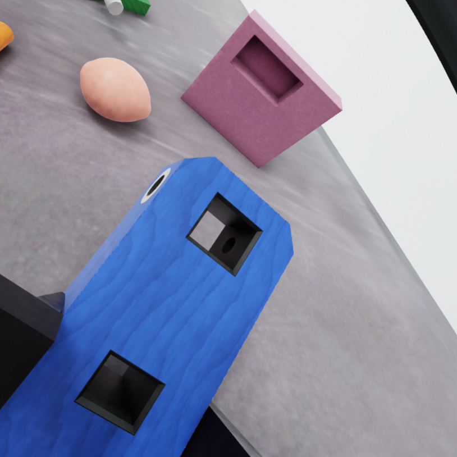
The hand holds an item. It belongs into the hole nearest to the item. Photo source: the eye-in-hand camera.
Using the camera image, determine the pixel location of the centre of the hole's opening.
[266, 73]
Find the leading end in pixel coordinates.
[235, 192]
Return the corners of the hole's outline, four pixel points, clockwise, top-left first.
[254, 34], [304, 84], [276, 107], [229, 62]
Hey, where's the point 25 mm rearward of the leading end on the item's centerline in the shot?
[201, 242]
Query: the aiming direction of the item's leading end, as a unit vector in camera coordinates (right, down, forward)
[0.58, -0.76, 0.29]
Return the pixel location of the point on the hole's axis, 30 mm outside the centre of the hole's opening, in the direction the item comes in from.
[260, 85]
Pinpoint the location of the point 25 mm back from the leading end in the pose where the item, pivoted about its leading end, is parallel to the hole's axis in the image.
[219, 237]
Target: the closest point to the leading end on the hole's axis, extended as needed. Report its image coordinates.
[210, 199]
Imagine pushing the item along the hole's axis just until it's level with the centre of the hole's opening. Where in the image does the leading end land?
[280, 65]
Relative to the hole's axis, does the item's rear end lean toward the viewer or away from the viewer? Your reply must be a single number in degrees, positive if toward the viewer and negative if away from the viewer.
-29.1
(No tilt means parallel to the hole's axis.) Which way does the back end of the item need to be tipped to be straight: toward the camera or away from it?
The back end needs to be tipped toward the camera.
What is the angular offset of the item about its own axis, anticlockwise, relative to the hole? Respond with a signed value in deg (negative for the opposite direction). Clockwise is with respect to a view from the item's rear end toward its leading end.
-2.6
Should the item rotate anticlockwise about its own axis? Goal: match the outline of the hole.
yes
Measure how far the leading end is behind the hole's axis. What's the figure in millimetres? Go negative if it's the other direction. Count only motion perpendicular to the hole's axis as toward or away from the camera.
-9
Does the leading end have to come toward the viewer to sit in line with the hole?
no
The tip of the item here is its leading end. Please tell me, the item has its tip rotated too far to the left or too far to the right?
Too far to the right.
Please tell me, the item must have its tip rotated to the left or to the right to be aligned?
To the left.
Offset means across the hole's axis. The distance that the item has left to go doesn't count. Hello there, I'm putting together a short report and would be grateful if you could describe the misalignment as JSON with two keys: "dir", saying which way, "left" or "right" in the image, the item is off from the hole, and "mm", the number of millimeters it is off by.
{"dir": "right", "mm": 9}
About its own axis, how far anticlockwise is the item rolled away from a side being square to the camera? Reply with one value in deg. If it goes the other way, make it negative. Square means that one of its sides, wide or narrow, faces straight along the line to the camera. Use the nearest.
-22.8
